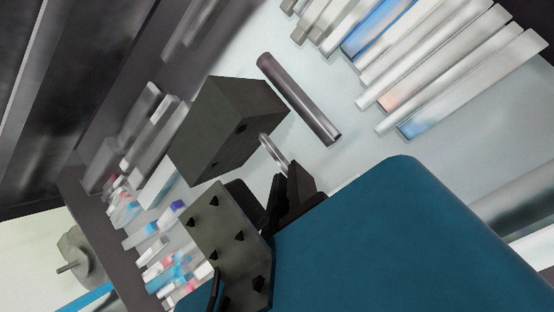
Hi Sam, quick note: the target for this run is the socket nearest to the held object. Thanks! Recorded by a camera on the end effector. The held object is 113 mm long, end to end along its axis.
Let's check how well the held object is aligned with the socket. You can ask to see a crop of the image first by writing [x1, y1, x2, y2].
[220, 80, 320, 180]
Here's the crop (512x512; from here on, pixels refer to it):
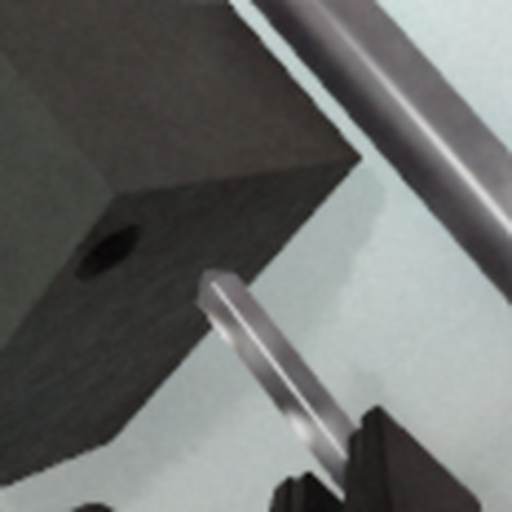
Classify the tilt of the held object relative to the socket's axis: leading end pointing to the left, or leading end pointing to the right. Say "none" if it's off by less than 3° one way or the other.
none
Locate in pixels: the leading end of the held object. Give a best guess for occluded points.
[204, 272]
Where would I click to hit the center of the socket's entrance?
[110, 253]
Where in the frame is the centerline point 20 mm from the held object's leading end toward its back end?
[277, 366]
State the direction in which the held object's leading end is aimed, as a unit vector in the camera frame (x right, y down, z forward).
[-0.60, -0.78, 0.16]
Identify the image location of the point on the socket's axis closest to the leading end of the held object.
[155, 310]
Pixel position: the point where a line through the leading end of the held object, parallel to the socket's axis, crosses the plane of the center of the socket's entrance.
[158, 215]
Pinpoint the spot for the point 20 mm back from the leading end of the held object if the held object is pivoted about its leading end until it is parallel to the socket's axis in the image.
[279, 364]
